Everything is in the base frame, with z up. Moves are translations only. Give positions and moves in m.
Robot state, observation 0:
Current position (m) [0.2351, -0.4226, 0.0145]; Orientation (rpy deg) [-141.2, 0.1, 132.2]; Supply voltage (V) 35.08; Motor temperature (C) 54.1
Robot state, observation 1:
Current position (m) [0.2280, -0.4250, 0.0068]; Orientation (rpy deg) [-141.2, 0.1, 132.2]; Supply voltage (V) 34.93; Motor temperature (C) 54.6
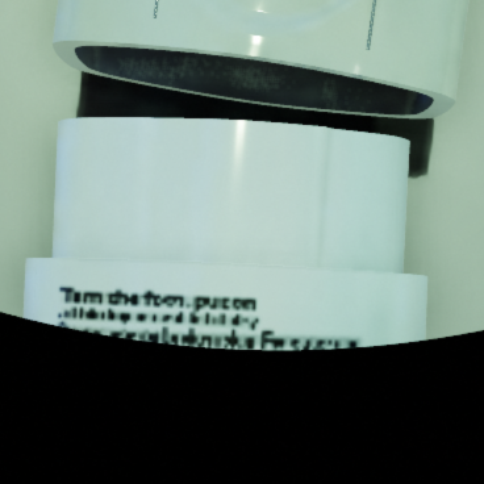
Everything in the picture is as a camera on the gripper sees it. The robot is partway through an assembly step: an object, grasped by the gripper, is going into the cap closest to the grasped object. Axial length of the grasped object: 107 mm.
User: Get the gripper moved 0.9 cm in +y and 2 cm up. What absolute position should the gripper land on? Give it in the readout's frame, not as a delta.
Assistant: [0.2280, -0.4160, 0.0268]
